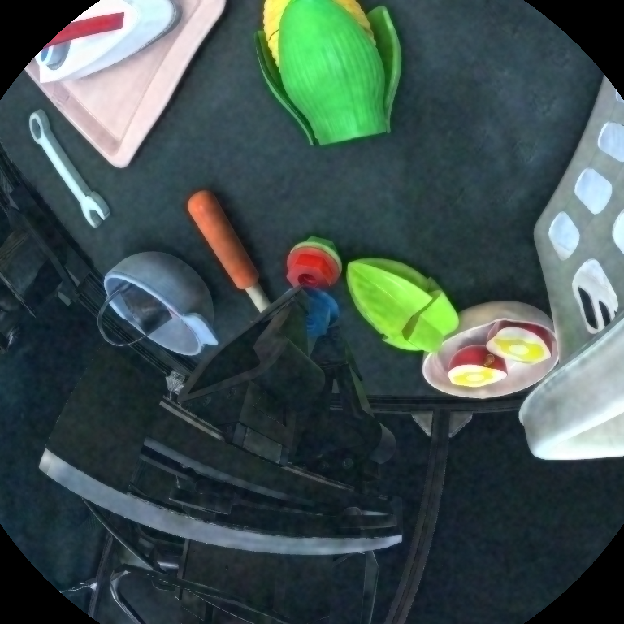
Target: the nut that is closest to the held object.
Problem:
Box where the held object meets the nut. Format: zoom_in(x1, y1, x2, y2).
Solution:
zoom_in(270, 220, 380, 330)
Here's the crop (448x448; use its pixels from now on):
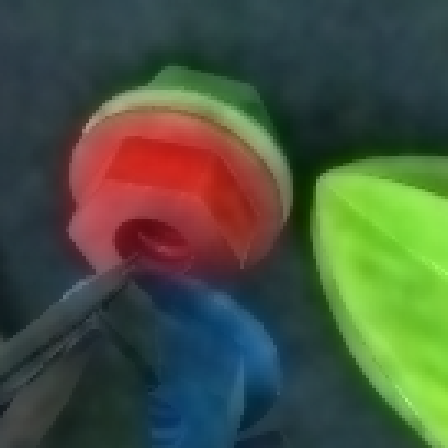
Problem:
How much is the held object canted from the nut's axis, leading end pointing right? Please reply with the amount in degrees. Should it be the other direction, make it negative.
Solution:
-1
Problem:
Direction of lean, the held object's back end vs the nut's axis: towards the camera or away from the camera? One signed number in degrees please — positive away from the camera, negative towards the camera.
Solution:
-4
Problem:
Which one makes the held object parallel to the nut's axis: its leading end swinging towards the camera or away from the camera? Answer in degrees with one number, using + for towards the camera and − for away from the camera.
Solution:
4
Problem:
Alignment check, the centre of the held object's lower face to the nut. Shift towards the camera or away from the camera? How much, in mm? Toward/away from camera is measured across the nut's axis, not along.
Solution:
towards, 5.3 mm
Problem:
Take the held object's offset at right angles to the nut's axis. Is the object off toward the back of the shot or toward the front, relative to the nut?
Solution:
Toward the back
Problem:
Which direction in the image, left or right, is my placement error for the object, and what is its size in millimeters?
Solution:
Right, 7.3 mm
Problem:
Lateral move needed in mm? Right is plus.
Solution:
-7.3 mm
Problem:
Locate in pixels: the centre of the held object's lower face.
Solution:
(165,353)
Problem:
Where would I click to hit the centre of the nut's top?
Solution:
(152,250)
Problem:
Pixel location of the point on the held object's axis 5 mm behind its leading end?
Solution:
(156,379)
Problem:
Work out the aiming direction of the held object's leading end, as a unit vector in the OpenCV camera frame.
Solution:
[0.25, -0.73, 0.64]
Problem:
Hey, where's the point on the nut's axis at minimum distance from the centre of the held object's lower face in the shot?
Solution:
(126,313)
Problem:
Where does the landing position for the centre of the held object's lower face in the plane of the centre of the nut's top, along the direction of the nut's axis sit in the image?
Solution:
(189,289)
